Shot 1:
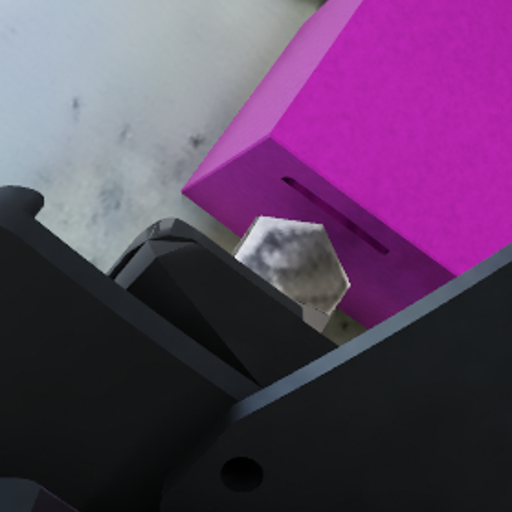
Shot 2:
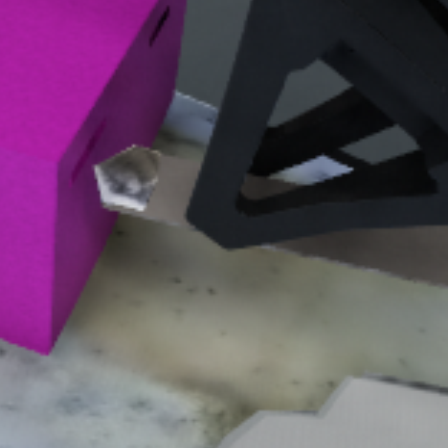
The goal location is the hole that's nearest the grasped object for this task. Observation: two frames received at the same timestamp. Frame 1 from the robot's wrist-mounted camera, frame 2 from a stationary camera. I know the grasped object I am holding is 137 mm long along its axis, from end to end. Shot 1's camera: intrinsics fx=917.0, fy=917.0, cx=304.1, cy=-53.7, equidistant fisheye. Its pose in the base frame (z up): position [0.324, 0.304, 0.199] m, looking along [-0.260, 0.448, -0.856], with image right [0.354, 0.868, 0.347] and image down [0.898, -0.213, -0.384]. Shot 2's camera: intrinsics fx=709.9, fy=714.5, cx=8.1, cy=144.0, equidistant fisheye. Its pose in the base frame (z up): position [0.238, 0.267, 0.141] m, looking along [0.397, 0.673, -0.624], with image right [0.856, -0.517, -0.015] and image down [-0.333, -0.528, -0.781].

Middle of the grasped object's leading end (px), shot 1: (320, 225)
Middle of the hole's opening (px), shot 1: (337, 215)
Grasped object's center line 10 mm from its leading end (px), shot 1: (296, 263)
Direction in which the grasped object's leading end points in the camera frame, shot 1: [0.50, -0.65, 0.57]
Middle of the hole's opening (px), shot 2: (88, 149)
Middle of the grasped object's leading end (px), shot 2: (93, 169)
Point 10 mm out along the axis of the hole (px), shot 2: (125, 159)
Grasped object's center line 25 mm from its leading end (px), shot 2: (184, 190)
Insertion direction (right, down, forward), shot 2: [-0.91, -0.25, 0.34]
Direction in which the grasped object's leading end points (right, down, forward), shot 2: [-0.90, -0.21, 0.38]
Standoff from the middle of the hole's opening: 1.9 mm
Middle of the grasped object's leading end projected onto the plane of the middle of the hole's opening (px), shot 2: (87, 167)
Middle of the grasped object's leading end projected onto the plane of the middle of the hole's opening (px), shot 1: (325, 218)

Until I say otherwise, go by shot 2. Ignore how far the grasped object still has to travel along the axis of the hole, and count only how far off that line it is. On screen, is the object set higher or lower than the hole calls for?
lower

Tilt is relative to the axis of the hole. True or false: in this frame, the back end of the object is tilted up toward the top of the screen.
True

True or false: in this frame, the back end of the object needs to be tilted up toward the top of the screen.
False

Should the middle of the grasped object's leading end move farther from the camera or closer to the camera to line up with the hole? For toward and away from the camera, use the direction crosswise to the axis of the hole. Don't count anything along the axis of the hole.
Closer

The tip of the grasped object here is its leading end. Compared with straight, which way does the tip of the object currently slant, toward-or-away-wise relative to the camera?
Away from the camera

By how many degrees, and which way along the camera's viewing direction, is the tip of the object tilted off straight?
3° away from the camera
